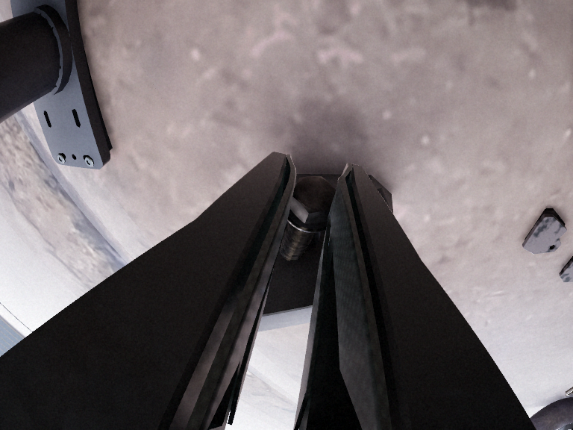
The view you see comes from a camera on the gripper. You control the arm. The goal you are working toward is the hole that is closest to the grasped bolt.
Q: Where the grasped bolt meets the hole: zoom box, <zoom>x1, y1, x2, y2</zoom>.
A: <zoom>240, 180, 360, 300</zoom>
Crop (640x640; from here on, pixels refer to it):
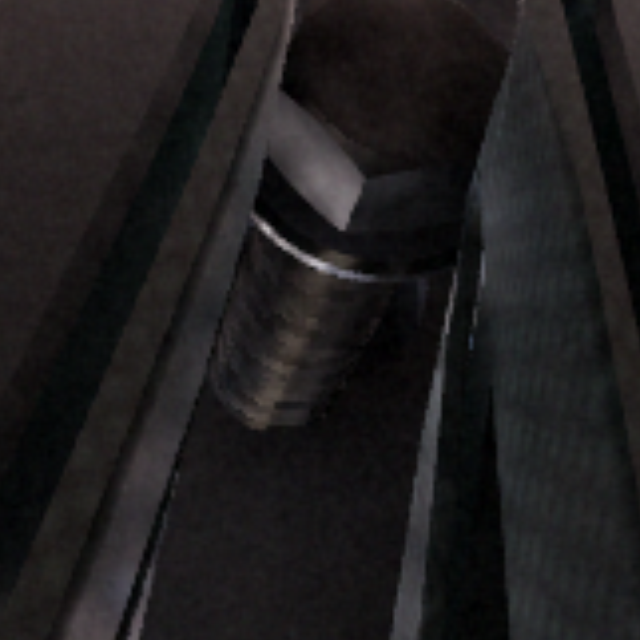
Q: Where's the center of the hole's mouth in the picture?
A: (321, 288)
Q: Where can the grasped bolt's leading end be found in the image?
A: (275, 372)
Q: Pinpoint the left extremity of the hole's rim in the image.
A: (216, 301)
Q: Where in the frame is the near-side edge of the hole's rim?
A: (335, 384)
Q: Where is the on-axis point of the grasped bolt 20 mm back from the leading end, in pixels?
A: (340, 219)
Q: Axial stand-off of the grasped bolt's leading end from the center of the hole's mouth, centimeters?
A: 0.17 cm
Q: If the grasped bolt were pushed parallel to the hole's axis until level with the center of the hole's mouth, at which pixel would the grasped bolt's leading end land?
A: (277, 383)
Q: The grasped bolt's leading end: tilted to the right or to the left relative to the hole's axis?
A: left
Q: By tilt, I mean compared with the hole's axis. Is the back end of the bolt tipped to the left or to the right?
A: right
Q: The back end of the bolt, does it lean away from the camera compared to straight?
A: No
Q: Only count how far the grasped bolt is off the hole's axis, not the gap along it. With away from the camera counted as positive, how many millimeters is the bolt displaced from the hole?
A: -6.4 mm
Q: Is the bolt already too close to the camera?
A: Yes
